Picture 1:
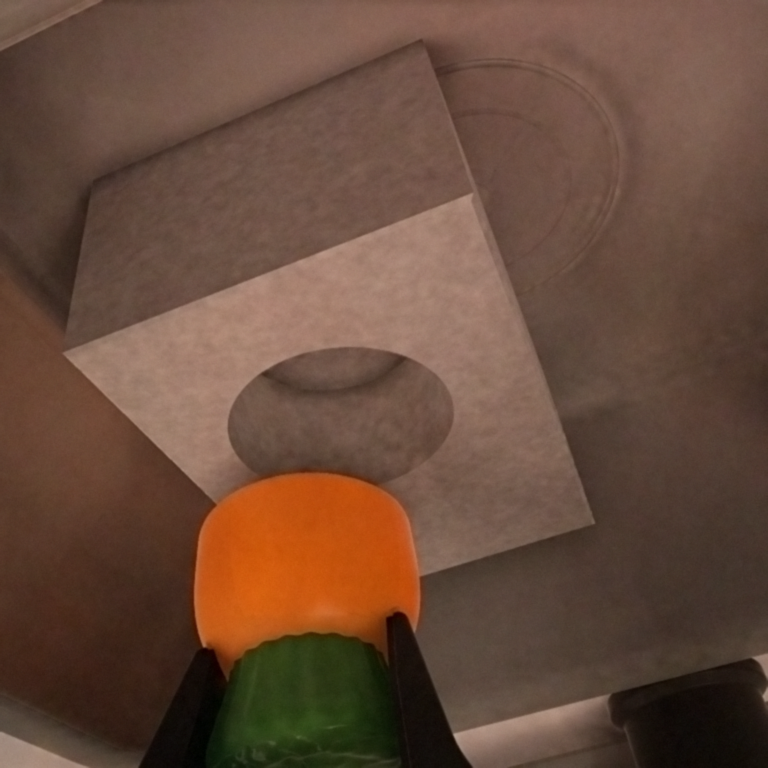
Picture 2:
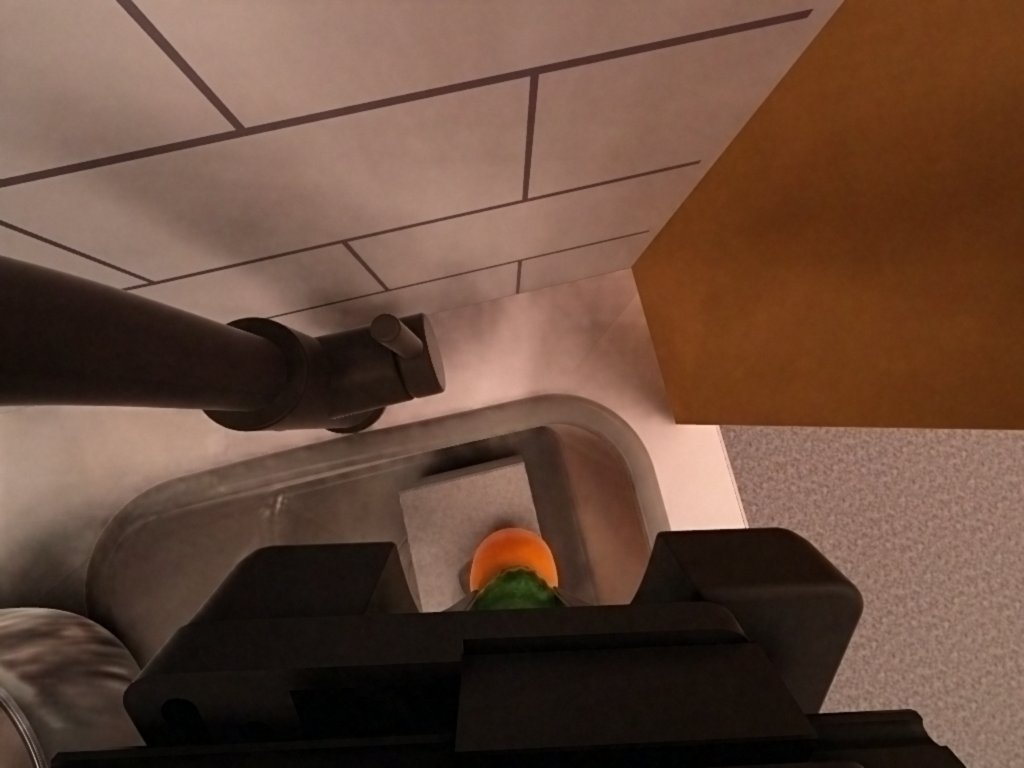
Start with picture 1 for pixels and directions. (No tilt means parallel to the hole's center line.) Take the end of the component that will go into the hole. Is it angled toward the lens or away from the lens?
Away from the lens

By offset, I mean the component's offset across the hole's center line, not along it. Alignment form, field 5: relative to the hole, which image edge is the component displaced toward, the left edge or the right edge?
Left edge

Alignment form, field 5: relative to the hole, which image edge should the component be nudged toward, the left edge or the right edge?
Right edge

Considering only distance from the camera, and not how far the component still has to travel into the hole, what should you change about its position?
Move it closer to the camera

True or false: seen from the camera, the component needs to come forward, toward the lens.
True

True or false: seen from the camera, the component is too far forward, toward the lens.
False
